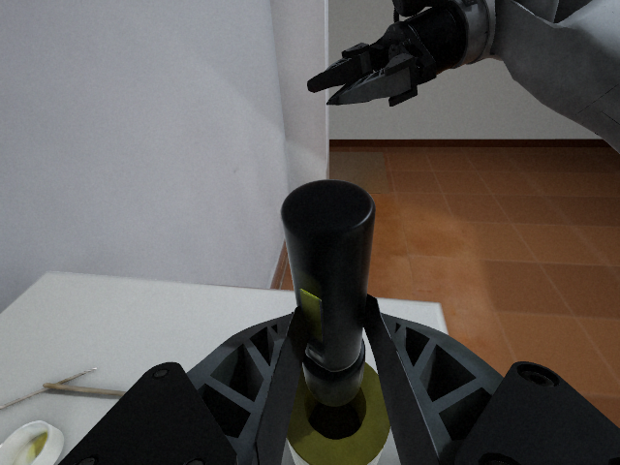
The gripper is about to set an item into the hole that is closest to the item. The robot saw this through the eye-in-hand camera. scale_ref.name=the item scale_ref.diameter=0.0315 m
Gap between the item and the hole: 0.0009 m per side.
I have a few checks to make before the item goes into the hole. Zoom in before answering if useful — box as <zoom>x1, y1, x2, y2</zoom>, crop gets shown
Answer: <zoom>160, 135, 490, 465</zoom>
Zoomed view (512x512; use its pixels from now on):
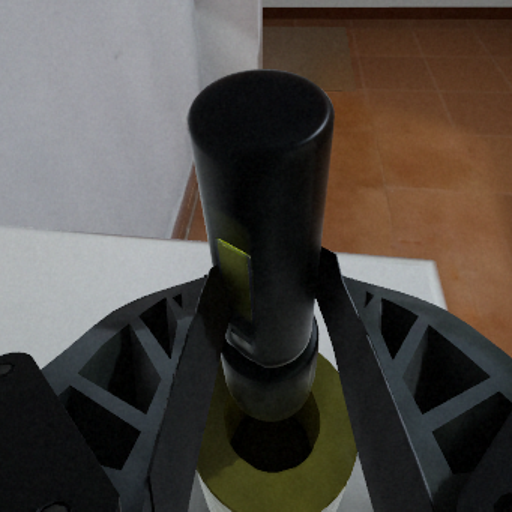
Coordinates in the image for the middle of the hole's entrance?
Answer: [271, 415]
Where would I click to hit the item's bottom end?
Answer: [269, 374]
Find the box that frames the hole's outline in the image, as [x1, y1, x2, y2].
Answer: [223, 366, 320, 472]
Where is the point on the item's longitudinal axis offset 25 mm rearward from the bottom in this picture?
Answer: [268, 343]
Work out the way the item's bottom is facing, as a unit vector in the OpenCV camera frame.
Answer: [0.07, 0.73, 0.67]
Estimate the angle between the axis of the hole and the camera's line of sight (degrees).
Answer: 19
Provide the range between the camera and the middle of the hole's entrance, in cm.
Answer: 17.9 cm
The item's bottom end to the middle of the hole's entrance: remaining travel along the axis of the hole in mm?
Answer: 5.9 mm
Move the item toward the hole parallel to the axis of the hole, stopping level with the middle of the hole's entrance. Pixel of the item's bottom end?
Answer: [269, 381]
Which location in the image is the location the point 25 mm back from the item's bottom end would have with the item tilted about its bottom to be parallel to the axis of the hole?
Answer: [269, 340]
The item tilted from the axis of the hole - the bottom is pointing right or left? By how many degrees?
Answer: 1° right
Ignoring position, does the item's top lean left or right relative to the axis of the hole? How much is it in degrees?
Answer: 1° left
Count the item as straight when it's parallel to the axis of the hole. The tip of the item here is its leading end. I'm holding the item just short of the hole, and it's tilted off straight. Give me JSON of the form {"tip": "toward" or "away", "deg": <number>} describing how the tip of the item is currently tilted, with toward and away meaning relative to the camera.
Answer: {"tip": "away", "deg": 3}
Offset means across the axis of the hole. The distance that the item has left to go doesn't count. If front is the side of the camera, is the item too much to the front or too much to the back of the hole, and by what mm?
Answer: Too much to the back, 11.2 mm.
